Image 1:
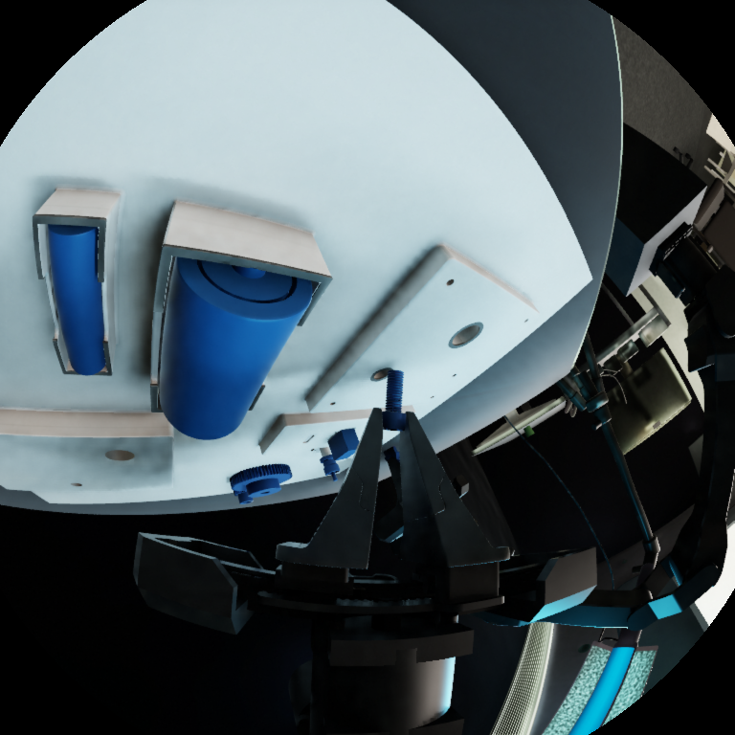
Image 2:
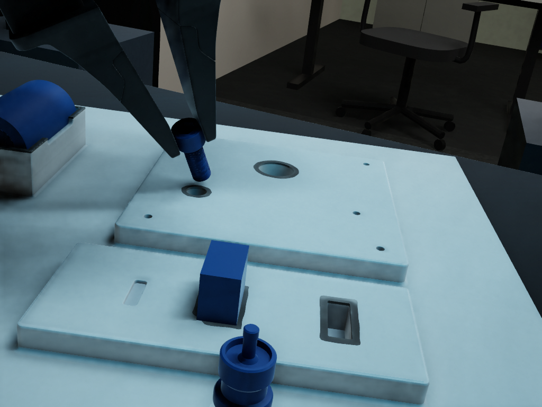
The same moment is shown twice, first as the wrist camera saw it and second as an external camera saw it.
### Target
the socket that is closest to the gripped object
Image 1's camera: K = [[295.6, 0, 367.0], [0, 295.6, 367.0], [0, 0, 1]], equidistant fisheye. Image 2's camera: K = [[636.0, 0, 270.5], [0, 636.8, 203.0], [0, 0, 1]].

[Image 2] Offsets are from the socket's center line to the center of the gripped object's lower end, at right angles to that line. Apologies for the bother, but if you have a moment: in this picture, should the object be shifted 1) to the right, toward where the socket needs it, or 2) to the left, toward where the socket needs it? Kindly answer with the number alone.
2
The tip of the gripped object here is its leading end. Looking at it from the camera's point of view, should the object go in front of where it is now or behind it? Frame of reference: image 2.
front
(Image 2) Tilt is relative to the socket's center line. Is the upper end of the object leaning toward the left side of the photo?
Yes
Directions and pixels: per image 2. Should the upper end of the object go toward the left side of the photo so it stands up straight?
No
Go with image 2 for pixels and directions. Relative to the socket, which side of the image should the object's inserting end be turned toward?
Left
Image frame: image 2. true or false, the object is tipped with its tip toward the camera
false
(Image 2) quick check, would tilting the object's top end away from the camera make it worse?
no
